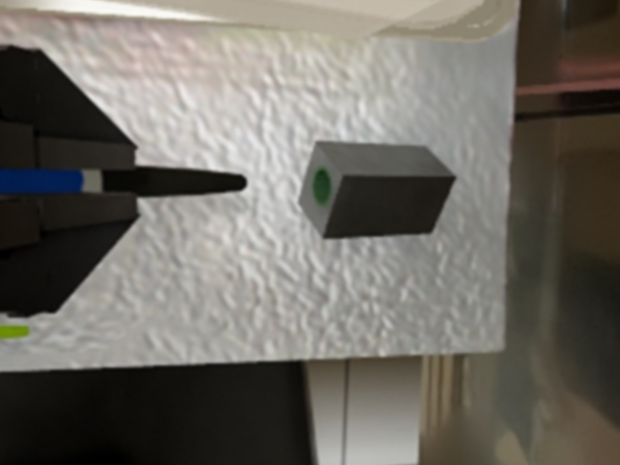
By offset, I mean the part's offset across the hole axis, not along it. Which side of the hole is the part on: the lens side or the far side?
the far side
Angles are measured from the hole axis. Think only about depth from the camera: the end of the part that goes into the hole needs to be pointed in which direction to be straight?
Toward the camera
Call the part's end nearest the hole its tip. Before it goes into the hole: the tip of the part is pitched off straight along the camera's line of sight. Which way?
Away from the lens
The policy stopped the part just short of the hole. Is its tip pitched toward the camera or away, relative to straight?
Its tip is pitched away from the camera.
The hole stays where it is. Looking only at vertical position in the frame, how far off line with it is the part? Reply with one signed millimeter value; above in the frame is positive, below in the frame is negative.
+1.1 mm
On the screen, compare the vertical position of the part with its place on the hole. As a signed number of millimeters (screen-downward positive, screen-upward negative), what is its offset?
-1.1 mm
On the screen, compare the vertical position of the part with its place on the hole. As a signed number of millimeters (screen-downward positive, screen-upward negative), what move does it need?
+1.1 mm
